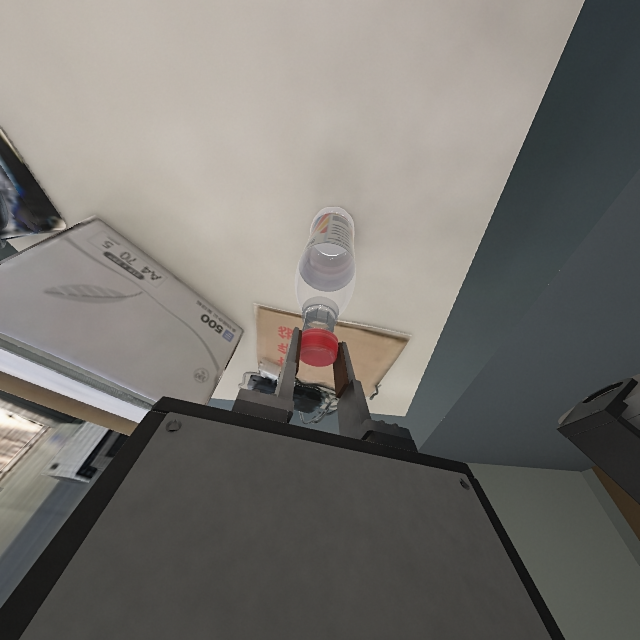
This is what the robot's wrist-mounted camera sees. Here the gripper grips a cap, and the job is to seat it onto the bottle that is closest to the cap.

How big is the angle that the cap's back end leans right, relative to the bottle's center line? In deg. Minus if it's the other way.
-1

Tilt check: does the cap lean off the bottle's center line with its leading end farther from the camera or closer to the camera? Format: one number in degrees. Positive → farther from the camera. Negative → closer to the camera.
-7

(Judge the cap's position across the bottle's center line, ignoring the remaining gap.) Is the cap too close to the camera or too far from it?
Too far

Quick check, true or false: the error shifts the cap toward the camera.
False

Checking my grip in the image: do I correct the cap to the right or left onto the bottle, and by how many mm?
Left, 2 mm

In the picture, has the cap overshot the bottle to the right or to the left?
It has overshot to the right.

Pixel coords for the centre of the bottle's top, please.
[317, 331]

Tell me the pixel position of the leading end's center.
[319, 339]

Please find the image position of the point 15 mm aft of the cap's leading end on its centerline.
[316, 355]

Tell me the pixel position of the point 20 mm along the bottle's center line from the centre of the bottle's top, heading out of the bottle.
[314, 350]

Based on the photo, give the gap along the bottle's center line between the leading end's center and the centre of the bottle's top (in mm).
5 mm

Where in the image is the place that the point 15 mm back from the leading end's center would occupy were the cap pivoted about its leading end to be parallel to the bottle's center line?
[317, 353]

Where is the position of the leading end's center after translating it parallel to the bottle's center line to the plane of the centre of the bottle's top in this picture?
[319, 334]
